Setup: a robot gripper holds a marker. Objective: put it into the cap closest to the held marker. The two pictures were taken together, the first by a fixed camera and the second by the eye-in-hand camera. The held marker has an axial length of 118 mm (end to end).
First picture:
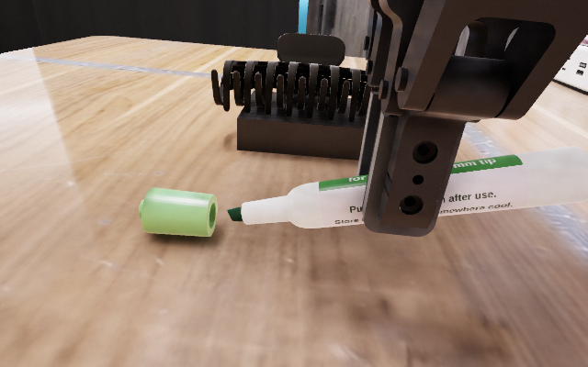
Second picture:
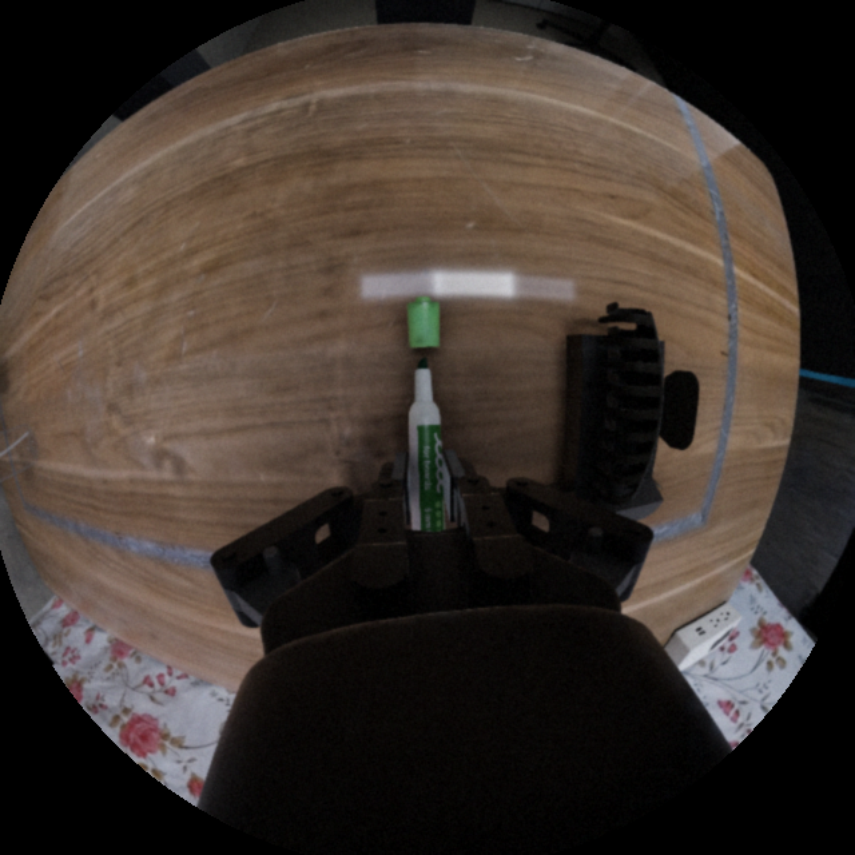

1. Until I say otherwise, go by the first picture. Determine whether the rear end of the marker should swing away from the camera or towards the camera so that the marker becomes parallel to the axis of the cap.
Away

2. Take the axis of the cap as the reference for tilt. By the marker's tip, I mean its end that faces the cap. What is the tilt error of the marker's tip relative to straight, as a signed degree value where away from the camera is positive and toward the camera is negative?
+8°

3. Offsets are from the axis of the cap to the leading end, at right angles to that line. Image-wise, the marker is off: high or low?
High

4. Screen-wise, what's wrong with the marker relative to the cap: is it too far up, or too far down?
It's too far up on the screen.

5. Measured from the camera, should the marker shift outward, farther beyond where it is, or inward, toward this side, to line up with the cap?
Outward

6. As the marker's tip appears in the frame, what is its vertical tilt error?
Tip tilted down

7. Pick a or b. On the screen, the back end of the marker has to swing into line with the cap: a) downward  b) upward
a
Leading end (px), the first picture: (226, 213)
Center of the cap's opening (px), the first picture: (212, 215)
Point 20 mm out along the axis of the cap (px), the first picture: (266, 220)
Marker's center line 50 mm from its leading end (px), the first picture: (364, 197)
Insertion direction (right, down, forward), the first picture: [-1.00, -0.09, 0.03]
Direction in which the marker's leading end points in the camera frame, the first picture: [-0.98, 0.13, 0.14]
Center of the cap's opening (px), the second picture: (424, 346)
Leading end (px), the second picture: (423, 357)
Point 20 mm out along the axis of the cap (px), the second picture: (425, 384)
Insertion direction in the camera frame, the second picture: [-0.03, -0.97, -0.24]
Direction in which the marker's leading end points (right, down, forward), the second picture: [-0.04, -1.00, 0.00]
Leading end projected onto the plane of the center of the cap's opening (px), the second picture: (423, 346)
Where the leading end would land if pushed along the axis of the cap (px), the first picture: (211, 212)

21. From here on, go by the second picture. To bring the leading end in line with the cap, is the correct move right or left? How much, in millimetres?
Right, 0.6 mm
